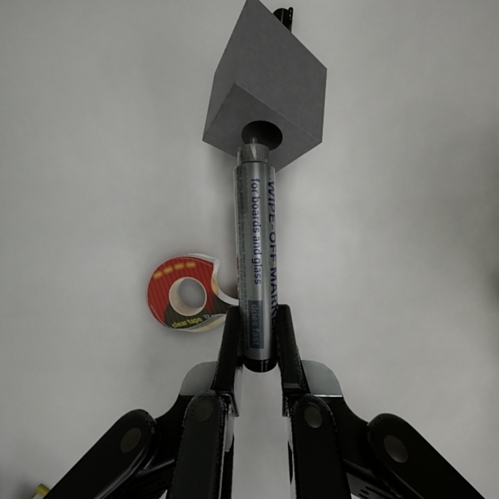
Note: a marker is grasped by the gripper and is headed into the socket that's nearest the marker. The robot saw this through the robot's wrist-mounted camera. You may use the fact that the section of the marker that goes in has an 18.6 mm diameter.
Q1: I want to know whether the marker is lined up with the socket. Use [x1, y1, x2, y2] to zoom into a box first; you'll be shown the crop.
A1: [120, 70, 380, 330]
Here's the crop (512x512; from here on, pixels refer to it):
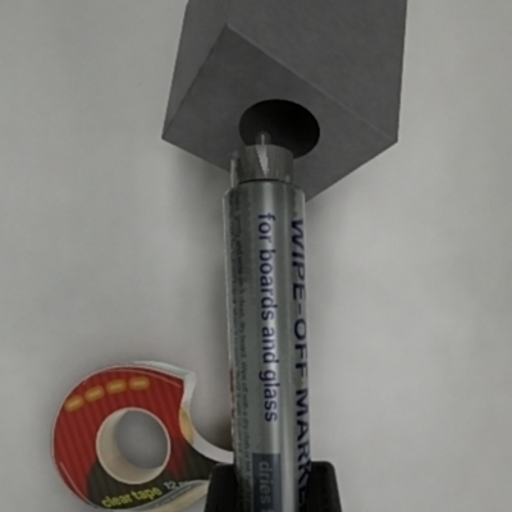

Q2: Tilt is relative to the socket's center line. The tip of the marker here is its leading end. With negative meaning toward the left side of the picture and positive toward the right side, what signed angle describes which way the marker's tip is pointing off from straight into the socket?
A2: -10°

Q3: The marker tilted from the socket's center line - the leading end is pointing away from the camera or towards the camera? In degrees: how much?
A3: Towards, 13 deg

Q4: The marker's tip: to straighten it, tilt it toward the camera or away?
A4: Away, by 13°.

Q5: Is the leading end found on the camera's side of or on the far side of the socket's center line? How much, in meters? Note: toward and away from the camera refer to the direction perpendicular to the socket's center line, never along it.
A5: Camera's side, 0.003 m

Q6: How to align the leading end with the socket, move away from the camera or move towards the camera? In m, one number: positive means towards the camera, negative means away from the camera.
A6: -0.003
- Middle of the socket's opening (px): [279, 132]
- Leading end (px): [261, 132]
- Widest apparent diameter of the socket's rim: 82 px
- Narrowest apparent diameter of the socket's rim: 60 px
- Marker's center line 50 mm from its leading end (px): [268, 352]
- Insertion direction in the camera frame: [0.12, -0.98, 0.17]
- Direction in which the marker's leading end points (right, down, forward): [-0.04, -1.00, -0.07]
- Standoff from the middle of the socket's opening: 0.003 m
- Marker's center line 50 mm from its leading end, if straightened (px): [232, 347]
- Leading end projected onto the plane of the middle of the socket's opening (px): [263, 119]
